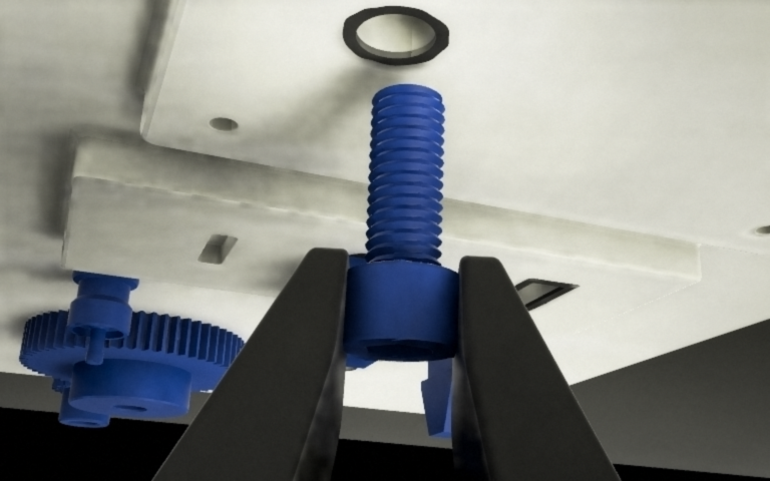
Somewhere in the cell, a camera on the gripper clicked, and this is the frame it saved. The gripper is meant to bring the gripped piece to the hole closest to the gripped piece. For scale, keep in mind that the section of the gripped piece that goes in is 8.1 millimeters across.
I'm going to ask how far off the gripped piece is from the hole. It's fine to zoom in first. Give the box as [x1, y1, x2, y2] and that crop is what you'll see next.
[190, 0, 610, 420]
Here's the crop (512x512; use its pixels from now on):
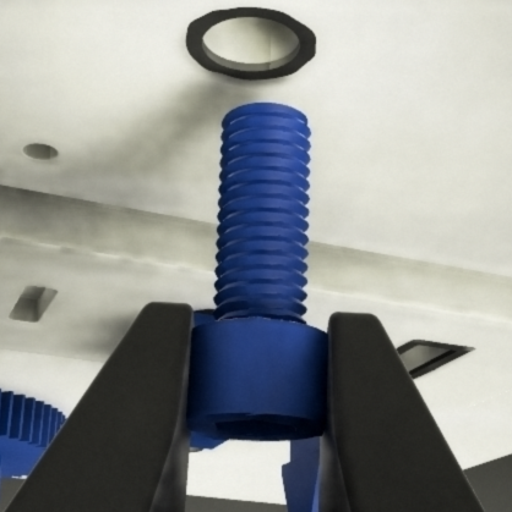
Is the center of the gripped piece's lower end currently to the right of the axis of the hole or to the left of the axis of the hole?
right
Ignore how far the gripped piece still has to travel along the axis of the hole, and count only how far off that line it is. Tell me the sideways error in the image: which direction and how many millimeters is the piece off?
Right, 2 mm
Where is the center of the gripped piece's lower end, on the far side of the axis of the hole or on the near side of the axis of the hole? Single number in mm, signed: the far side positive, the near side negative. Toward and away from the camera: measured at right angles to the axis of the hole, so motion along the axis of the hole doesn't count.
4
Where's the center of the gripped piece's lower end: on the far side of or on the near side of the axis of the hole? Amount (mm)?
4 mm to the far side
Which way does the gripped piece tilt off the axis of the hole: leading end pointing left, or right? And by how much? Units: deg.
0 degrees
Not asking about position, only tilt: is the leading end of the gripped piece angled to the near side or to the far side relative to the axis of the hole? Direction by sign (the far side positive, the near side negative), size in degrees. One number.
-3
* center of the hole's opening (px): (250, 45)
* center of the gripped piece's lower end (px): (266, 122)
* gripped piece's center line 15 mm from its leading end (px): (261, 278)
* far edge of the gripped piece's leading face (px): (265, 141)
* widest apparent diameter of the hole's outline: 98 px
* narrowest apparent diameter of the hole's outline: 54 px
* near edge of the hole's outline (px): (251, 16)
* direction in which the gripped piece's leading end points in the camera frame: [0.04, -0.96, 0.29]
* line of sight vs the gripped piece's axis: 64 degrees
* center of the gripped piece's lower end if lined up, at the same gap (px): (248, 102)
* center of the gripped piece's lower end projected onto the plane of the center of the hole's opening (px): (267, 67)
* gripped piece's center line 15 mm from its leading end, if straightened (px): (262, 275)
